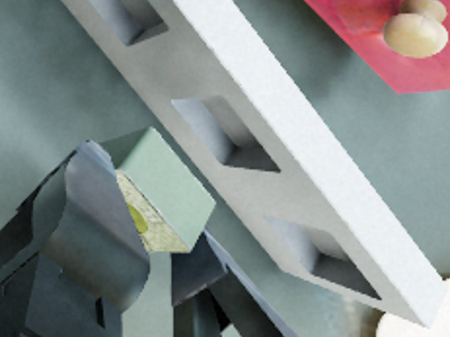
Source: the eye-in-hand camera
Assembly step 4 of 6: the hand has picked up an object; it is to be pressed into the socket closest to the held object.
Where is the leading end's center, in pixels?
(153, 171)

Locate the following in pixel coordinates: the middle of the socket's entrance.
(222, 134)

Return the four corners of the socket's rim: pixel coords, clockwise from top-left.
(169, 100), (222, 95), (284, 173), (221, 165)

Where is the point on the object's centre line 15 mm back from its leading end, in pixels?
(132, 202)

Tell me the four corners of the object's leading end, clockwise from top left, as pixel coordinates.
(96, 142), (152, 124), (219, 204), (154, 209)

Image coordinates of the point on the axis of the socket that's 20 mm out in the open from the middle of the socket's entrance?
(193, 168)

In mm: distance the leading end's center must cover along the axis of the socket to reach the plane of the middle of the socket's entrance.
35 mm

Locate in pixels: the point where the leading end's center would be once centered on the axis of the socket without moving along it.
(170, 196)

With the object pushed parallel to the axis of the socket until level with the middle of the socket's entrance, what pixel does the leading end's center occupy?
(207, 109)

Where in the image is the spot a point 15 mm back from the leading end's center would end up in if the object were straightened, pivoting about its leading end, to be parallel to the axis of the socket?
(127, 201)

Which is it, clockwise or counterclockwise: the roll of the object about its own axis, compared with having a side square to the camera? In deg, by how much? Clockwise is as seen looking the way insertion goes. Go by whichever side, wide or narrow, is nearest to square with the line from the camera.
clockwise, 26°

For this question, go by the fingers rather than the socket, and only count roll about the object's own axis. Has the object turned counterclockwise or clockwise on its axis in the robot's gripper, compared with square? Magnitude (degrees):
clockwise, 1°

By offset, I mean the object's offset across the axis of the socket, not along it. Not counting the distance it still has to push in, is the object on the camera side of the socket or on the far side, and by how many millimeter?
On the camera side, 9 mm.

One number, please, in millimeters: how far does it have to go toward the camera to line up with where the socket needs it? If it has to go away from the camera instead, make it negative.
-9 mm

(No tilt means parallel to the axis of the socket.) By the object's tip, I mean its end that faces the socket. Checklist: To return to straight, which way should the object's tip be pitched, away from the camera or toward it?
The tip should be pitched 14° toward the camera.

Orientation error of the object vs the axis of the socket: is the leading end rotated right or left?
left
